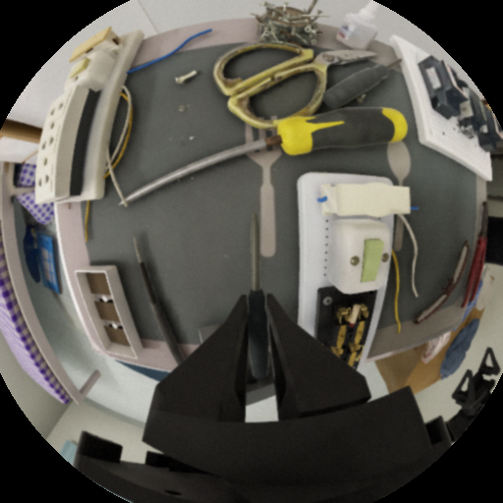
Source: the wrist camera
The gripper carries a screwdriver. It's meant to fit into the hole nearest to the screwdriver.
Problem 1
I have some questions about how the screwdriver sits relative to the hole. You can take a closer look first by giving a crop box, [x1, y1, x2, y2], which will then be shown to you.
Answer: [220, 300, 320, 400]
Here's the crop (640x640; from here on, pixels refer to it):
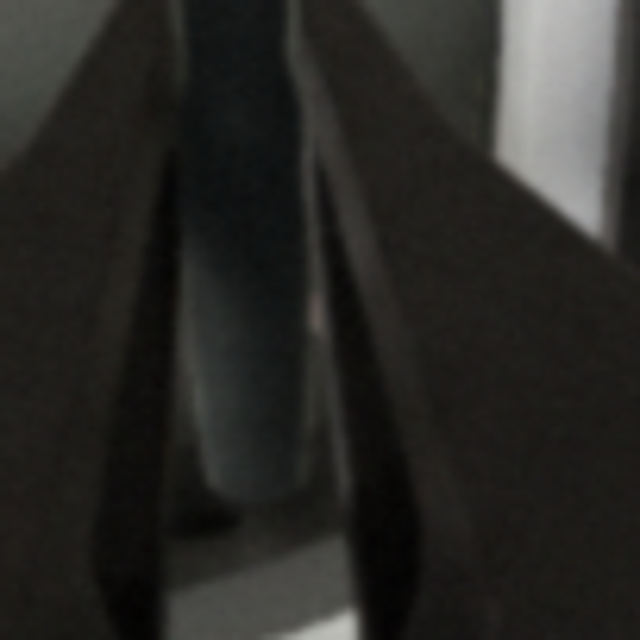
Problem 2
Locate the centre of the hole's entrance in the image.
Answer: (193, 491)
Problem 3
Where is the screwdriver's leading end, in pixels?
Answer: (257, 484)
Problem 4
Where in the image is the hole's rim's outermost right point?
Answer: (257, 487)
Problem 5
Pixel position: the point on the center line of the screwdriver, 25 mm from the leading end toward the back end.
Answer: (250, 305)
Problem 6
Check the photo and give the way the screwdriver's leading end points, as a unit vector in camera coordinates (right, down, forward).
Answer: [0.05, 0.99, 0.10]
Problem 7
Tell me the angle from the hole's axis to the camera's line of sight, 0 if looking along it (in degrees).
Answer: 38.6
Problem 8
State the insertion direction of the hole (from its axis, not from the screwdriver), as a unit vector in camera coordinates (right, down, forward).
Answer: [0.05, 0.97, 0.25]
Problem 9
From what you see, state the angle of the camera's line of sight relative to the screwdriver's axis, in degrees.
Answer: 47.4
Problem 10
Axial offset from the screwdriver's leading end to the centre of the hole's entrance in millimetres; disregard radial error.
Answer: 0.8 mm
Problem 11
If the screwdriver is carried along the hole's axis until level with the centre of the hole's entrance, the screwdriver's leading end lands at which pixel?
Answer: (257, 488)
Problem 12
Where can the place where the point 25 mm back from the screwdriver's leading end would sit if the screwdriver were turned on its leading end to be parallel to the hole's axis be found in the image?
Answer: (251, 328)
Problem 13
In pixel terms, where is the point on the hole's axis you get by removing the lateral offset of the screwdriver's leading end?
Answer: (192, 487)
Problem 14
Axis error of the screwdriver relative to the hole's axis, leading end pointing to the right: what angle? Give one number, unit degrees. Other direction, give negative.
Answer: -0.3
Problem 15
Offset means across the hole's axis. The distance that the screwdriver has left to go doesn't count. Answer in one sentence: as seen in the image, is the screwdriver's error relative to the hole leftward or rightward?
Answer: Its error is rightward.
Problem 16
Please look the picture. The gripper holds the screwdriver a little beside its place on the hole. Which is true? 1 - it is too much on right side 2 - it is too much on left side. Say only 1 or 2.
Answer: 1
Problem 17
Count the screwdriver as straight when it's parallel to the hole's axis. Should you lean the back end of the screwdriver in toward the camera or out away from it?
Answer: toward
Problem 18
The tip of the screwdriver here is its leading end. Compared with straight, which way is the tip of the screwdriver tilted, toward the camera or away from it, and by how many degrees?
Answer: Toward the camera, 8.7°
